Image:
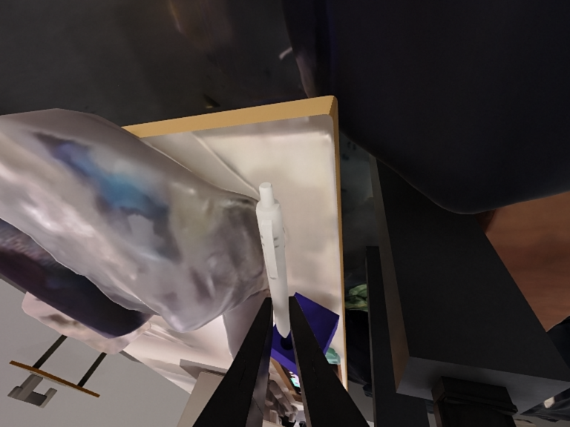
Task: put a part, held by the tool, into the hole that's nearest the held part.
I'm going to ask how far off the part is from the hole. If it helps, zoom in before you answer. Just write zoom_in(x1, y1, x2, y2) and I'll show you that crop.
zoom_in(230, 290, 330, 390)
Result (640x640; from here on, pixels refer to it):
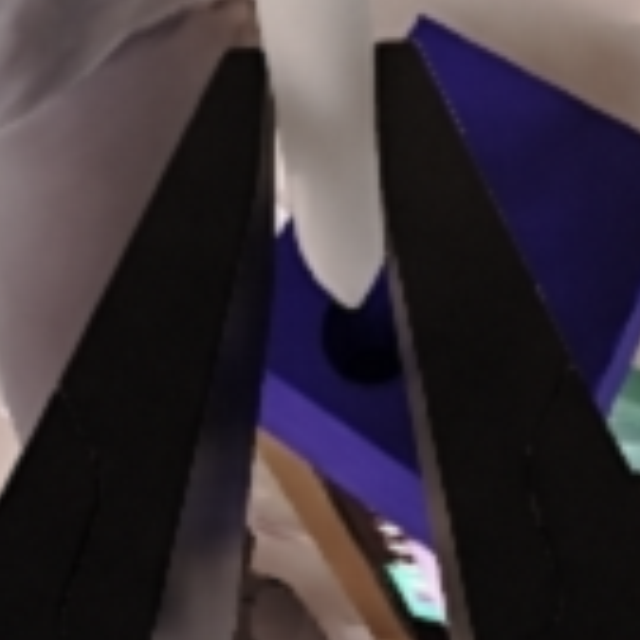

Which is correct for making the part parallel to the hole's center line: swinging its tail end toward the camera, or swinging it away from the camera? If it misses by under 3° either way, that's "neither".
neither
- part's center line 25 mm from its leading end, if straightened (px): [340, 212]
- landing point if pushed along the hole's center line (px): [356, 333]
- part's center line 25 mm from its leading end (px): [341, 217]
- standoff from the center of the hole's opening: 0.0083 m
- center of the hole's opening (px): [369, 332]
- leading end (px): [353, 306]
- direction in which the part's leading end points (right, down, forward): [0.05, 0.75, 0.66]
